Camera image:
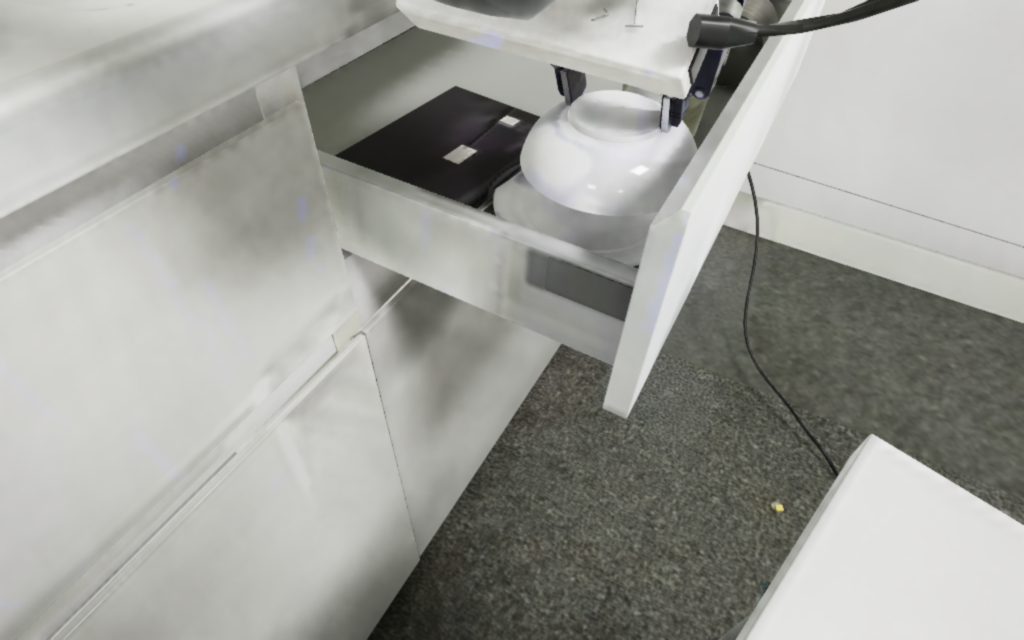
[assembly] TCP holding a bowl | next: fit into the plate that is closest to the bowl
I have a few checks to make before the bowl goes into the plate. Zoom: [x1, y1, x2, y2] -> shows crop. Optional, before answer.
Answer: [460, 20, 810, 370]
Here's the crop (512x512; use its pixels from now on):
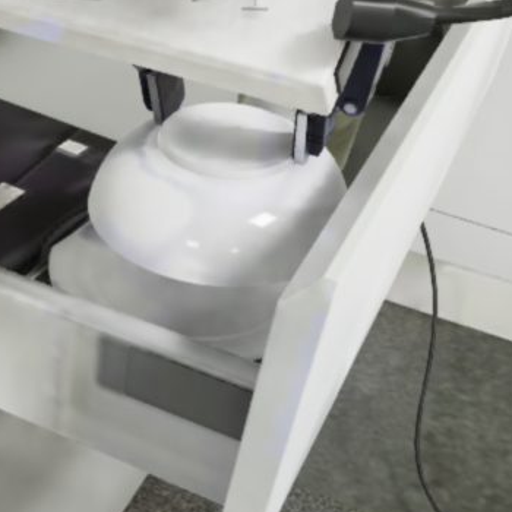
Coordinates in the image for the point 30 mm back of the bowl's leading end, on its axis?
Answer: (226, 152)
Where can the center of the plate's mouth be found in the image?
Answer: (192, 264)
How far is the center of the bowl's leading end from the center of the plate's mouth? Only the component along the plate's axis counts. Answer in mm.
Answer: 51.6 mm
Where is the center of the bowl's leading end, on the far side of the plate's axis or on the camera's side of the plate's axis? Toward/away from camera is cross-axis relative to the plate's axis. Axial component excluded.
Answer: camera's side
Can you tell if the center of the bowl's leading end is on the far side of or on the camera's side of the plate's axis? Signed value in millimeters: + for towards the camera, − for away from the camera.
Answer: 20.3
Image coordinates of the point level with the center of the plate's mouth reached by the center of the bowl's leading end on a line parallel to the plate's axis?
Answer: (204, 287)
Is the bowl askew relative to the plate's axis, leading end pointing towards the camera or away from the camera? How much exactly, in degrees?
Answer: 0°
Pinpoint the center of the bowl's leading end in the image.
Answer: (218, 206)
